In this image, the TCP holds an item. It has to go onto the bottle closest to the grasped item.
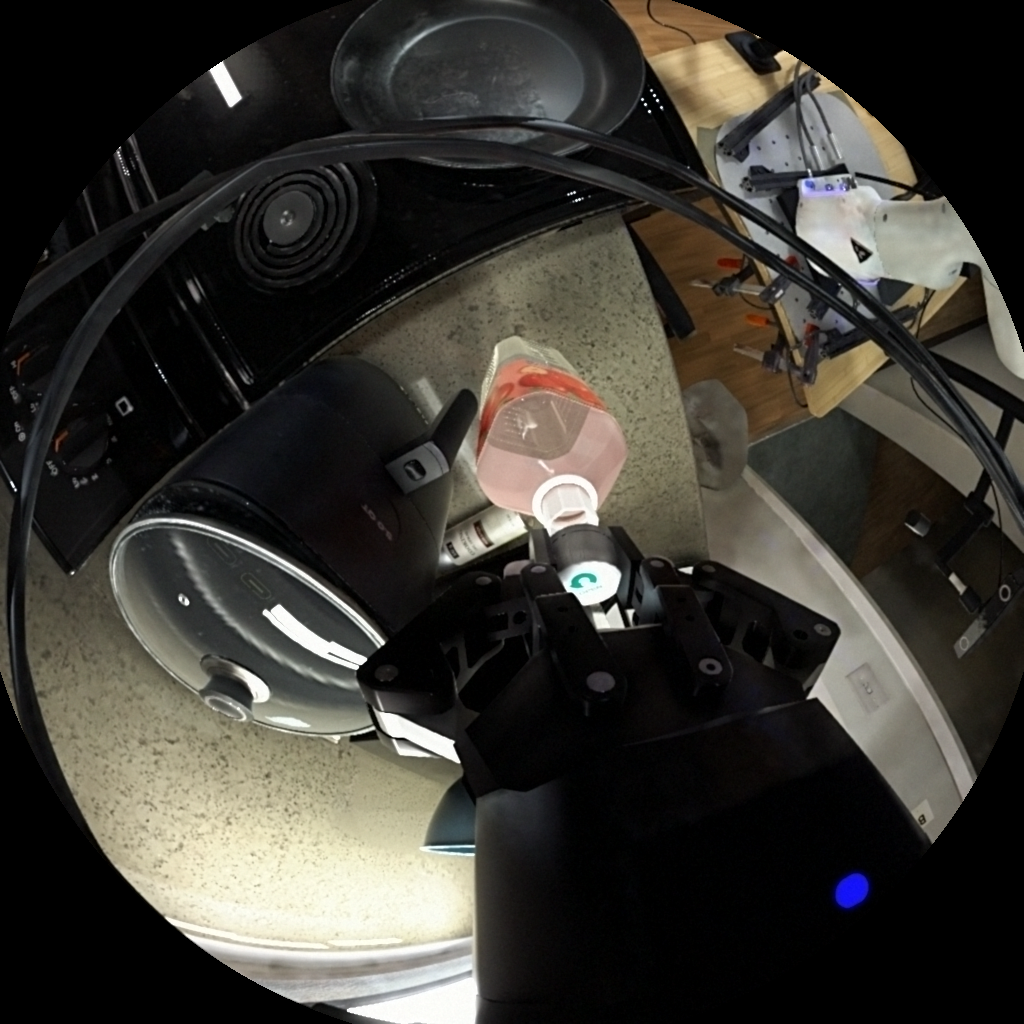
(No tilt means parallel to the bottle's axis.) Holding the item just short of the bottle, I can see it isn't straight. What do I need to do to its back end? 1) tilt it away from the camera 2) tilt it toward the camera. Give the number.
2

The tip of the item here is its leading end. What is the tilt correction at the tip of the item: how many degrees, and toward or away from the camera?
4.4° away from the camera

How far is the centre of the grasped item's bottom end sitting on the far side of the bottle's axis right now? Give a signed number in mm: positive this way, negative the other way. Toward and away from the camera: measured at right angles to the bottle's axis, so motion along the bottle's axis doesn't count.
5

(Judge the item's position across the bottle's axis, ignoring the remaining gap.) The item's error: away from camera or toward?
Away from the camera.

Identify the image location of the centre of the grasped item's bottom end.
(578, 549)

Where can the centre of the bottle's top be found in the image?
(572, 529)

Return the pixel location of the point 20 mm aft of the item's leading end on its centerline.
(585, 584)

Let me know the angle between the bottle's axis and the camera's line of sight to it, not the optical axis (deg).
39.5 degrees

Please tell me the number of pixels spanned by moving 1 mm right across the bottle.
2.2

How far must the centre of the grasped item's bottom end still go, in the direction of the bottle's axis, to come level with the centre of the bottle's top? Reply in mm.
9 mm

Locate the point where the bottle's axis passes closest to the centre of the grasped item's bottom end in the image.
(576, 541)

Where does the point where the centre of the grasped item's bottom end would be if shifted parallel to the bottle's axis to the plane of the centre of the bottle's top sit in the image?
(575, 536)

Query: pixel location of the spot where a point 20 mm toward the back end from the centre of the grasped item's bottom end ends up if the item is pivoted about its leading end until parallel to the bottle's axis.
(588, 580)
